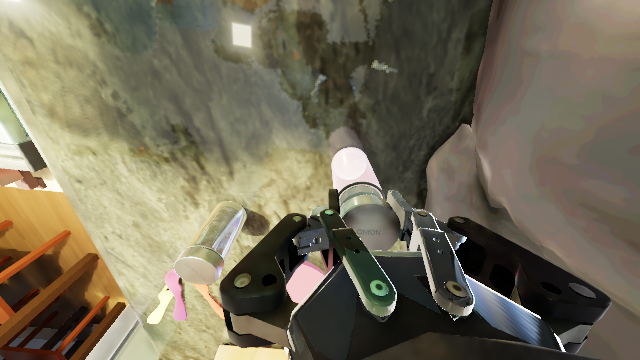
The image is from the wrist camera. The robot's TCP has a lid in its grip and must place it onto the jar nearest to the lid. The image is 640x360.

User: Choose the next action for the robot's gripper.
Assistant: Swing the lid's tail end 3 deg left and 9 deg away from the camera, pivoting on its leading end. Move the lid 5.2 mm away from the camera. Then slide it straight on.
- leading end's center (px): (364, 221)
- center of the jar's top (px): (362, 210)
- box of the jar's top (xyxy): [339, 191, 384, 227]
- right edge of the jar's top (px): (384, 205)
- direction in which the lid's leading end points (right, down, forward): [0.01, -0.35, 0.94]
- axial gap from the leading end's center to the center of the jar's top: 18.6 mm
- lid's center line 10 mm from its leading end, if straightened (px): (367, 231)
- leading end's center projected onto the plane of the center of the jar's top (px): (360, 205)
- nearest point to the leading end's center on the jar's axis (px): (366, 226)
